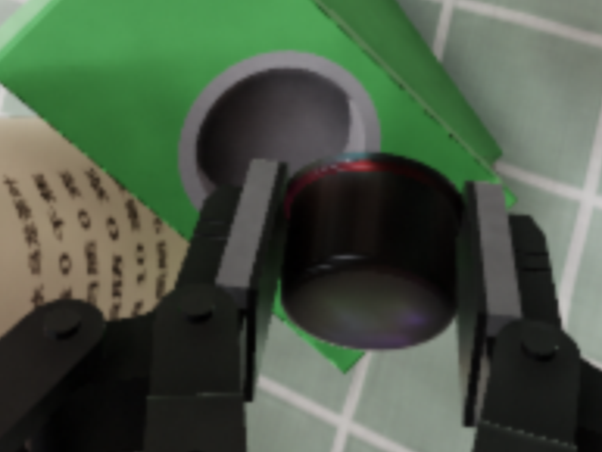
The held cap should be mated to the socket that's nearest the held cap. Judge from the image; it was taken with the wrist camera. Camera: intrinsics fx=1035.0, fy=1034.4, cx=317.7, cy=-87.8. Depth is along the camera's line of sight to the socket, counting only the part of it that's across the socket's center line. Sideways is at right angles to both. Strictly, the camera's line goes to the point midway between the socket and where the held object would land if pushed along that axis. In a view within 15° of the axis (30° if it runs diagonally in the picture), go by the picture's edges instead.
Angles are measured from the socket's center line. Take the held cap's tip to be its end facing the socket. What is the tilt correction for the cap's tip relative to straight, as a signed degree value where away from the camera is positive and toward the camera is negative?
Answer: +23.4°

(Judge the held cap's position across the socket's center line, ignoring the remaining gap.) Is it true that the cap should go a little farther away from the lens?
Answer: No

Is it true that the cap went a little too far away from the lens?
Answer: Yes

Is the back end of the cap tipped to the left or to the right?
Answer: left

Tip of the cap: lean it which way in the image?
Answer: Left

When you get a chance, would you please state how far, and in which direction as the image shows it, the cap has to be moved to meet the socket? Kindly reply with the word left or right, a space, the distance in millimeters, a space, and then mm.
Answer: left 11.2 mm
